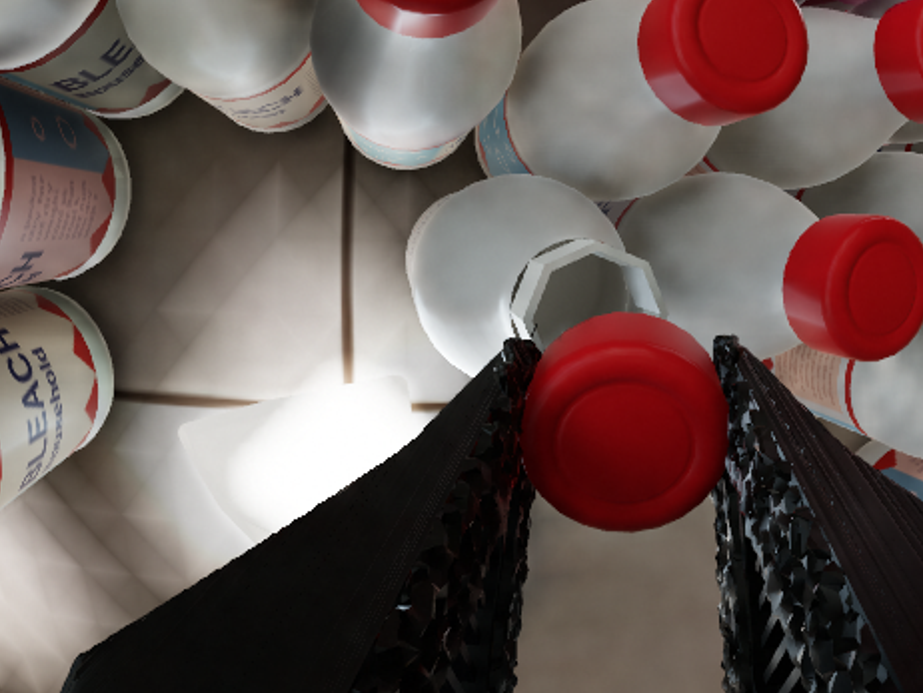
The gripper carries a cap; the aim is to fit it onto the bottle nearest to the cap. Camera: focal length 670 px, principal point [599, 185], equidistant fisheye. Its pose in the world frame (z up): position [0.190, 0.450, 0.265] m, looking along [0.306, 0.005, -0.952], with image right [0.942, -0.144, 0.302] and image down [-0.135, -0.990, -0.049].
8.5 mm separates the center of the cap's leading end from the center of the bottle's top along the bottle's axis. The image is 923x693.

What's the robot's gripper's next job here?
Swing the cap's rear end 20° to the right and 7° toward the top of the picture, pivoting on its leading end. Move the cap 1.6 mm to the left and 12.4 mm toward the top of the picture. Then slide it straight on.

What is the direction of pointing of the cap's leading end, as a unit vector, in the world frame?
[0.35, 0.06, -0.93]

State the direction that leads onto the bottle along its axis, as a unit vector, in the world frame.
[0.00, 0.00, -1.00]

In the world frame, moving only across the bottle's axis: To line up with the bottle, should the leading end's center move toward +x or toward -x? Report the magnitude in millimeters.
0.3 mm +x

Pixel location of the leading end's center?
[625, 405]

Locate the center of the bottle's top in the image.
[598, 317]

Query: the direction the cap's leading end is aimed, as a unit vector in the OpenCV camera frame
[0.04, -0.06, 1.00]

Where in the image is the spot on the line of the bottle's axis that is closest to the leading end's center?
[615, 325]

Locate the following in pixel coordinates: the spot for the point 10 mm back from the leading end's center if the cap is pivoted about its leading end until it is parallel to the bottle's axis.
[650, 424]

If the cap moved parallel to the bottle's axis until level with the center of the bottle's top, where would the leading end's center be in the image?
[607, 392]
